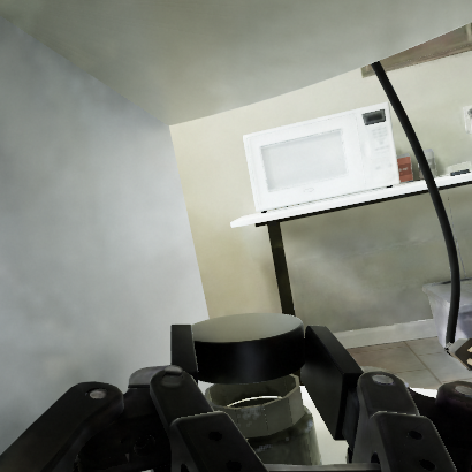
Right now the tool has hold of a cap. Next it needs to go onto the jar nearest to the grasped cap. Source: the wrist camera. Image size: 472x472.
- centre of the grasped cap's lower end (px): (244, 363)
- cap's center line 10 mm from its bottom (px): (241, 337)
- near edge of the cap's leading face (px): (248, 385)
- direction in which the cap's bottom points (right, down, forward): [0.13, 0.98, 0.14]

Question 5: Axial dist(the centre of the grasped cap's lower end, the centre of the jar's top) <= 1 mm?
no
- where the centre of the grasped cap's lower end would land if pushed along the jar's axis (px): (251, 397)

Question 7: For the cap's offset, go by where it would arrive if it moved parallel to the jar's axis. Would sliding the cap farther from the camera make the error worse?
No

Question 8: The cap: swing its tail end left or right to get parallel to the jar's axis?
left

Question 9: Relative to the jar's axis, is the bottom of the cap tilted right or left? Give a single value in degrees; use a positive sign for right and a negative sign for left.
-4
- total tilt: 4°
